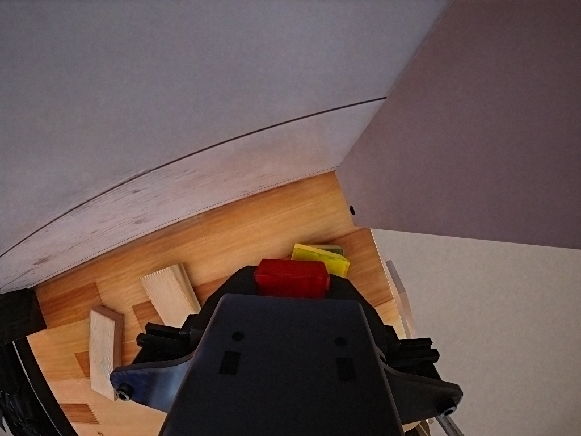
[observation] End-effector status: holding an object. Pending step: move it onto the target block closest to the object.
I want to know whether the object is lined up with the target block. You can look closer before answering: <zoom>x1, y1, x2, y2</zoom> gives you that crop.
<zoom>210, 170, 390, 350</zoom>
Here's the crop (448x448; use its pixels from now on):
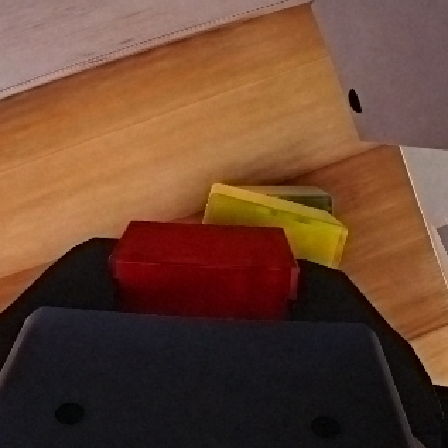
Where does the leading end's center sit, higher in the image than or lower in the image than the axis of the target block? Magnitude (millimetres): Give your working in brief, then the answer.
Leading end at (203, 293), target block at (262, 279)
Gap along the axis ≈ 3.9 mm
Pushed straight on, it lands at (203, 288)
Its miss has a component of 9.1 px toward the bottom of the picture
Scale that way ≈ 4.83 px/mm
Offset = 9.1 / 4.83 = 1.9 mm
Answer: 1.9 mm lower
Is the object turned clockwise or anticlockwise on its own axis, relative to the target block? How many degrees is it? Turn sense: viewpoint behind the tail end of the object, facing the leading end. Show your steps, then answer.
Across its leading end, its midline runs from (127, 288) to (278, 296)
Matched to the target block, that would run from (129, 273) to (275, 310)
So it's rolled about 12° anticlockwise
Answer: 12° anticlockwise
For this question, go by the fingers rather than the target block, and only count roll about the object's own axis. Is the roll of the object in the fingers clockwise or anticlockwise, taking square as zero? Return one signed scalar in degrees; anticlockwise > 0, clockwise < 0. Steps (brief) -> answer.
Across its leading end, its midline runs from (127, 288) to (278, 296)
Square in the fingers, that would run from (127, 288) to (278, 296)
So it's rolled about 0°
Answer: 0
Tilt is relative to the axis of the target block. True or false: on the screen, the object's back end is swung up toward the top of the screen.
False
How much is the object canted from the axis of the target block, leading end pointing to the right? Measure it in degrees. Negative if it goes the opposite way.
-1
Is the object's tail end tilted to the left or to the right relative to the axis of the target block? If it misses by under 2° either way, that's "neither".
neither
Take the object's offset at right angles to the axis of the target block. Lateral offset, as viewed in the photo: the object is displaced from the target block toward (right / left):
Left
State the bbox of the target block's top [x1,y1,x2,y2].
[173, 191, 350, 361]
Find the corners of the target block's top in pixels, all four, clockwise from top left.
(210, 191), (350, 227), (310, 361), (173, 328)
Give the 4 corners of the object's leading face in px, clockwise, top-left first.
(129, 219), (283, 227), (273, 360), (126, 353)
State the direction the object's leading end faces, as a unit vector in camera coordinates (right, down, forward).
[0.02, -0.07, 1.00]
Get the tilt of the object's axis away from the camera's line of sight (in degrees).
18
